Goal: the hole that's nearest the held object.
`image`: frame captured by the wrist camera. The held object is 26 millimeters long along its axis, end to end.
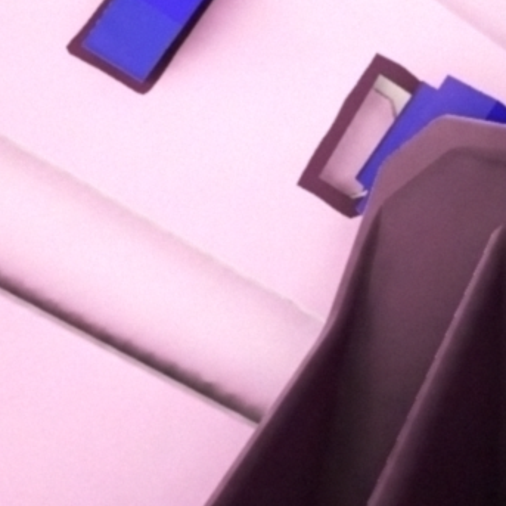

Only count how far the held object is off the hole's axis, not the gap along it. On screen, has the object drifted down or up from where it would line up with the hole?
Down
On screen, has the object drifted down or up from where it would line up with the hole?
Down
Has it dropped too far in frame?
Yes
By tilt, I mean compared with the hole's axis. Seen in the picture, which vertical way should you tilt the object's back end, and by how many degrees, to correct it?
Up, 18°
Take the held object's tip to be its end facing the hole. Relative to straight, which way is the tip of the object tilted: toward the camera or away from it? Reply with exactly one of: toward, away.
away
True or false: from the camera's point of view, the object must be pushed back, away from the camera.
False
